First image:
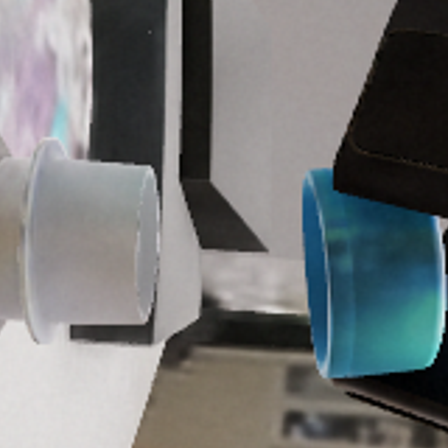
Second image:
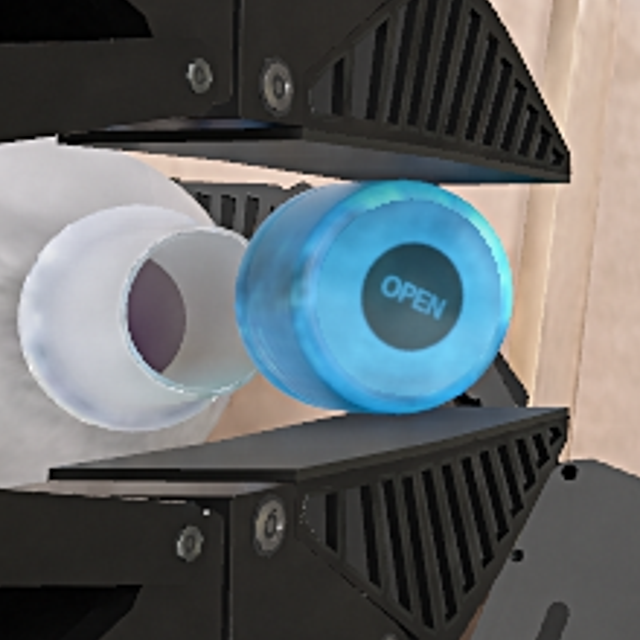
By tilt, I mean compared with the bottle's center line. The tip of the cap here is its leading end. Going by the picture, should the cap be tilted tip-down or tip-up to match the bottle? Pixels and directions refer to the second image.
tip-down
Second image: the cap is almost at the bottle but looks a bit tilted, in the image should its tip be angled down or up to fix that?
its tip should be angled down.
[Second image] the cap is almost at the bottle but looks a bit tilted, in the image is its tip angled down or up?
its tip is angled up.
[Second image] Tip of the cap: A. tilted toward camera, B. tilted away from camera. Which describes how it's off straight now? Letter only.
B
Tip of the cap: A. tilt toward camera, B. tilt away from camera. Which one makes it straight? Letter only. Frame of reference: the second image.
A
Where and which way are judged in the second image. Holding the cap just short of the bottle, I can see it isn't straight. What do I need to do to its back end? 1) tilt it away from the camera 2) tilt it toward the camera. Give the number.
1
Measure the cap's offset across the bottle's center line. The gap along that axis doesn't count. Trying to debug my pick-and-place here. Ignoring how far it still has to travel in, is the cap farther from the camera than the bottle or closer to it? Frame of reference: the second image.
Farther
